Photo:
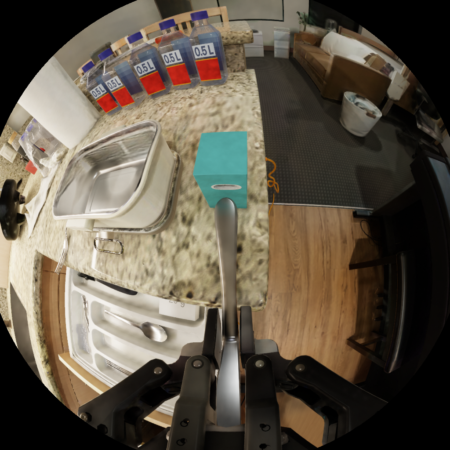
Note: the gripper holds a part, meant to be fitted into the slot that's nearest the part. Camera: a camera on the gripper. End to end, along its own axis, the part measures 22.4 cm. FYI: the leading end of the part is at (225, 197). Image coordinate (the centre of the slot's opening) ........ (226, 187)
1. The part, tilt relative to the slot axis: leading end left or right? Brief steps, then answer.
Leading end at (225, 197)
50 mm back along its center line: (227, 254)
If it were straight, that would be at (220, 255)
The difference has a component of 5.7 px right
At about 1.31 px/mm, that's 5.7 / 1.31 = 4.4 mm
Its tail end leans asin(4.4 / 50) = 5° that way, so its leading end points left
=> left

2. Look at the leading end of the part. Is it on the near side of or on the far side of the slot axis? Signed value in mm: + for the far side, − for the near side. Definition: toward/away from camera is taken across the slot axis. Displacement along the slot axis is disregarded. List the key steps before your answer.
Leading end at (225, 197), slot at (226, 187)
Gap along the axis ≈ 5.8 mm
Pushed straight in, it lands at (225, 191)
Its miss has a component of 4.8 px to the far side
Scale that way ≈ 0.55 px/mm
Offset = 4.8 / 0.55 = 8.7 mm
=> +8.7

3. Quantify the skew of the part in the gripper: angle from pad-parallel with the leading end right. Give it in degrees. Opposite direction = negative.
+1

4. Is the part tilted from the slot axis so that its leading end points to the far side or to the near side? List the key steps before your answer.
If it were straight, the part would be seen about 64° from end-on
It's seen about 56° from end-on
Its tail end leans 64 - 56 = 8° to the near side, so its leading end points to the far side
=> far side
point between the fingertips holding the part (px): (229, 317)
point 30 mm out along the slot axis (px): (223, 221)
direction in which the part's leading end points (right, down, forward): [-0.02, -0.91, 0.42]
